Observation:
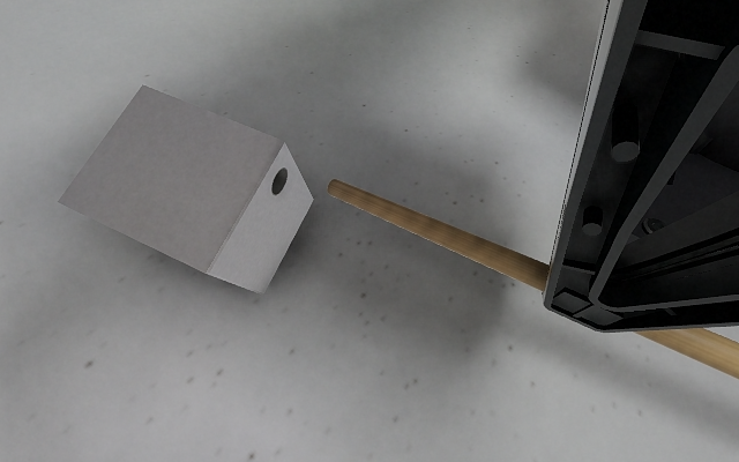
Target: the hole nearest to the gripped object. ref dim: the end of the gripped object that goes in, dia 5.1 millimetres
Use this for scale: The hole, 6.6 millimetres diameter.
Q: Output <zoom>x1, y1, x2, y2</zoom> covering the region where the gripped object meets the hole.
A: <zoom>240, 70, 460, 290</zoom>
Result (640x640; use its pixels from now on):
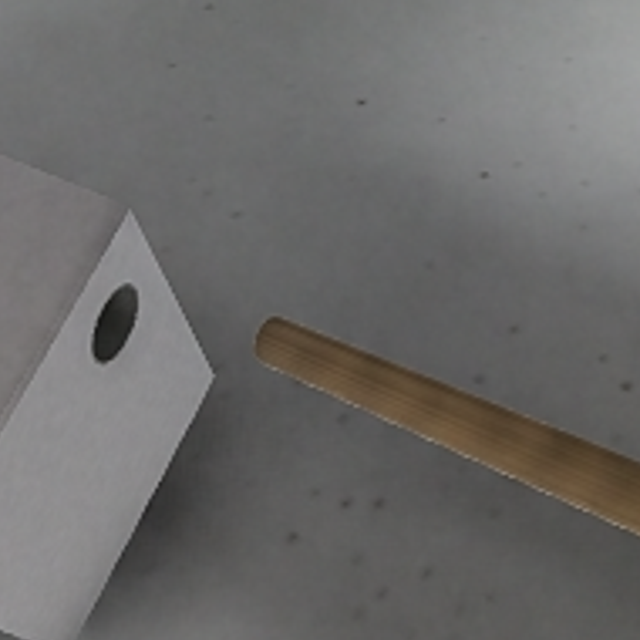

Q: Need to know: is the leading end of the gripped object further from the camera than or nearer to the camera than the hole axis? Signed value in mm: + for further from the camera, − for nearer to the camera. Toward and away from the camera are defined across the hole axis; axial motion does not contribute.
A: 4

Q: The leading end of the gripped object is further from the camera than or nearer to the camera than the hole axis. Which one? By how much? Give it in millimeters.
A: 4 mm further
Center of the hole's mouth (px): (115, 324)
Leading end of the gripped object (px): (261, 335)
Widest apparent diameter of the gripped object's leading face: 50 px
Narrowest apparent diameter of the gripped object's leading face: 15 px
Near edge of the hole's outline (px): (98, 318)
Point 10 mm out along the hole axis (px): (223, 370)
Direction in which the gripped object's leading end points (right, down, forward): [-0.90, -0.40, 0.16]
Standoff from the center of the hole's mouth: 10 mm
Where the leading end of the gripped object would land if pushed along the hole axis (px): (152, 291)
